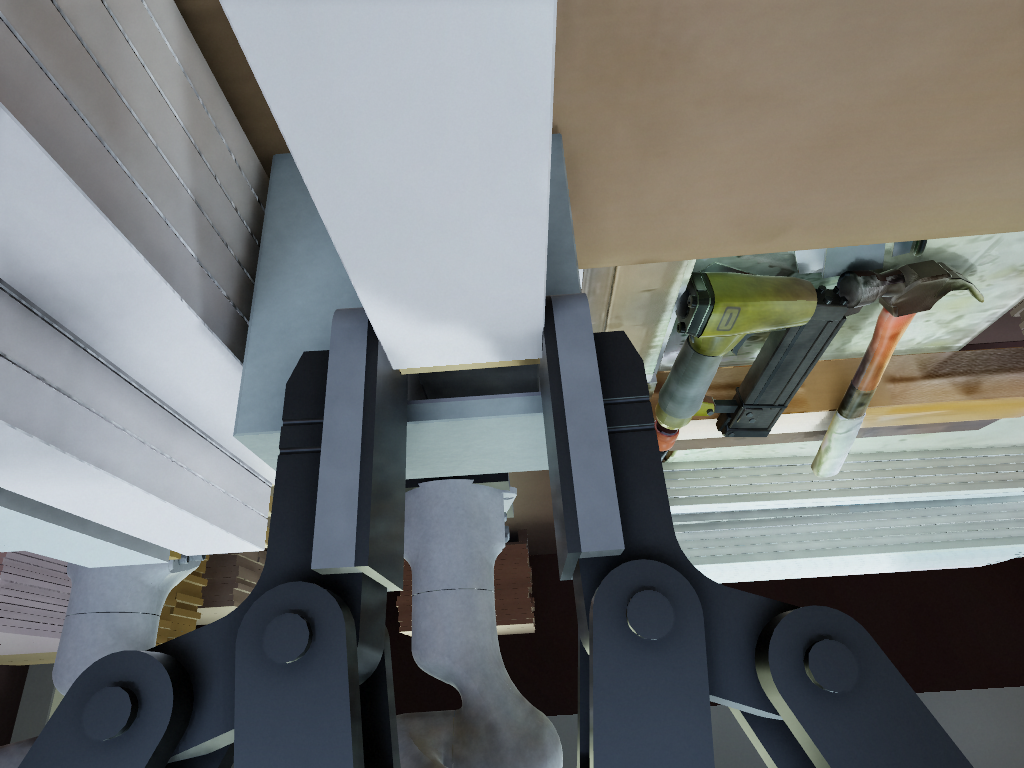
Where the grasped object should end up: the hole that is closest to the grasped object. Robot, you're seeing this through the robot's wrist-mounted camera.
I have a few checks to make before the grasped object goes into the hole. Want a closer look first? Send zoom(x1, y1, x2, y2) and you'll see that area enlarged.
zoom(170, 0, 770, 600)
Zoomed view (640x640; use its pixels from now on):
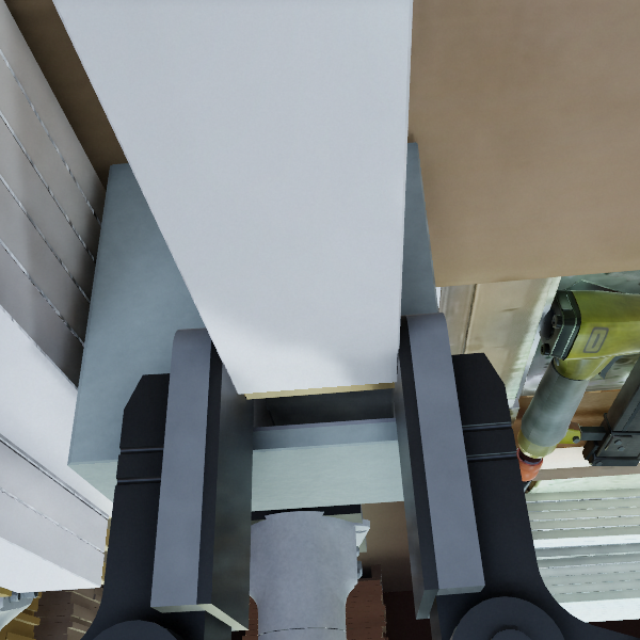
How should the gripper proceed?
Shift the grasped object 2 mm away from the camera. Then push it straight in.
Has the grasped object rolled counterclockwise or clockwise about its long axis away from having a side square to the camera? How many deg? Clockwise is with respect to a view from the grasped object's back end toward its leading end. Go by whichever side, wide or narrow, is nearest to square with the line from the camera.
7 degrees clockwise
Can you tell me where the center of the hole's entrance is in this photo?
[324, 395]
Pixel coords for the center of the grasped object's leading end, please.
[320, 380]
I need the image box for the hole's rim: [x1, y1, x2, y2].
[252, 363, 398, 427]
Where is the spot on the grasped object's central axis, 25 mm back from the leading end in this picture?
[301, 285]
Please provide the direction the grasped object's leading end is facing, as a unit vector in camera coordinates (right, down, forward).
[0.03, 0.40, 0.91]
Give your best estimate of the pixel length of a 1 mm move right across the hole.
6.1
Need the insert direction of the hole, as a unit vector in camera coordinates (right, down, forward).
[0.04, 0.43, 0.90]
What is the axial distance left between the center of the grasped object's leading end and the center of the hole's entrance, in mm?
8
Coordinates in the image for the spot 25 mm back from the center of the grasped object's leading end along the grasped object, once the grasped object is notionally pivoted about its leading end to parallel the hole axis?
[299, 280]
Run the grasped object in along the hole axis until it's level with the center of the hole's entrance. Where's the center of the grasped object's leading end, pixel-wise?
[325, 404]
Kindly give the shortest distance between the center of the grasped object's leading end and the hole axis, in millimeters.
2
